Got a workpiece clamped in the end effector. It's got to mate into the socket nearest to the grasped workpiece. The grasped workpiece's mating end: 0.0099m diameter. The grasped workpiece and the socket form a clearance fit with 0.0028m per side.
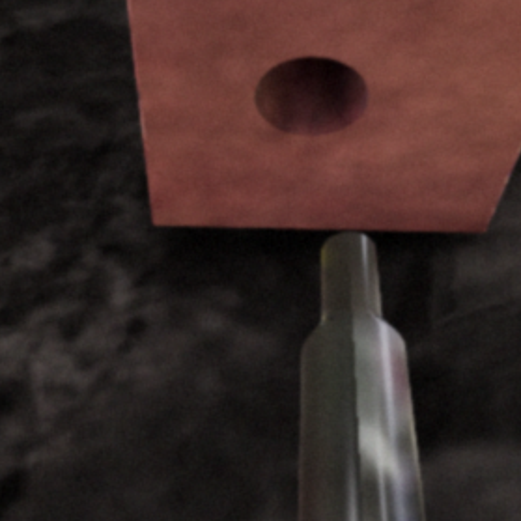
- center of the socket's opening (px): (311, 98)
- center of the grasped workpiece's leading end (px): (348, 250)
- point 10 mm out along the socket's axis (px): (313, 154)
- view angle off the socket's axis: 46 degrees
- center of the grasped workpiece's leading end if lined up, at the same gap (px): (315, 261)
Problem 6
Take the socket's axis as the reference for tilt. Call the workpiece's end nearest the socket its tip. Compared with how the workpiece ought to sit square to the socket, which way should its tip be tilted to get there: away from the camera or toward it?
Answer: Toward it
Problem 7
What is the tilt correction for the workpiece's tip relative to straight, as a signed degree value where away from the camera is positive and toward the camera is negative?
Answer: -11°
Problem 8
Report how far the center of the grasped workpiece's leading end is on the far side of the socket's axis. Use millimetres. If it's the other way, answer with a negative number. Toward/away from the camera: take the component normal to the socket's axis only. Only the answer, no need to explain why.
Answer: -1.8
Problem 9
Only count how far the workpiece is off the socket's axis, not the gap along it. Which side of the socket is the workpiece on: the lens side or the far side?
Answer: the lens side
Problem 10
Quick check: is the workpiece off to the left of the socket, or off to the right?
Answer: It's off to the right.
